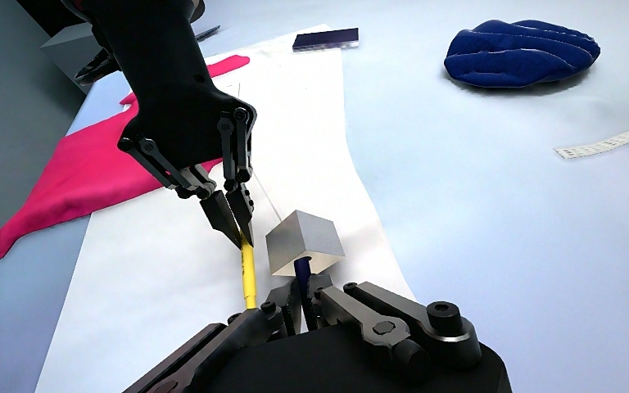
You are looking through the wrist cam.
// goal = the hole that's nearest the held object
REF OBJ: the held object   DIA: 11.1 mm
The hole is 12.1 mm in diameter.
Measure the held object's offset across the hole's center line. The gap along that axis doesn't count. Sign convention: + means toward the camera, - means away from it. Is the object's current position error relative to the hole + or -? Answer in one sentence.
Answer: The error is +.

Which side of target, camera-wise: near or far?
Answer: Near.

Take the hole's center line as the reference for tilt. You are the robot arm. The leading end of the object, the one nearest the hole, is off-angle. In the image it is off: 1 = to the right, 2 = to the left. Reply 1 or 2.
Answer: 1

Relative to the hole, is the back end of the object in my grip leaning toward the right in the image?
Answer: No

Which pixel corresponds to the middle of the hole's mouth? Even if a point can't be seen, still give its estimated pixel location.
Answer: (304, 259)

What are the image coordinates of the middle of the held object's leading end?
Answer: (300, 260)

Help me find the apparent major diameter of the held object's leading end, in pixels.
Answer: 15

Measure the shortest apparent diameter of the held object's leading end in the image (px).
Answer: 4

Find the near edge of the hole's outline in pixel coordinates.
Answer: (303, 256)

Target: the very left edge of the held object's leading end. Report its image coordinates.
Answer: (293, 261)

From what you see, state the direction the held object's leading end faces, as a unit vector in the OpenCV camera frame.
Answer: [-0.21, -0.85, 0.49]

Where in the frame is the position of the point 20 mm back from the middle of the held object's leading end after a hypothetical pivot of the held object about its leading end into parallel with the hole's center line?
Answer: (307, 288)

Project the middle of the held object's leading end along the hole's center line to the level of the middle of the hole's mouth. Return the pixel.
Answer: (299, 255)

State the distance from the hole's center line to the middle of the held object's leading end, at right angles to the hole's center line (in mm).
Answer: 11.7
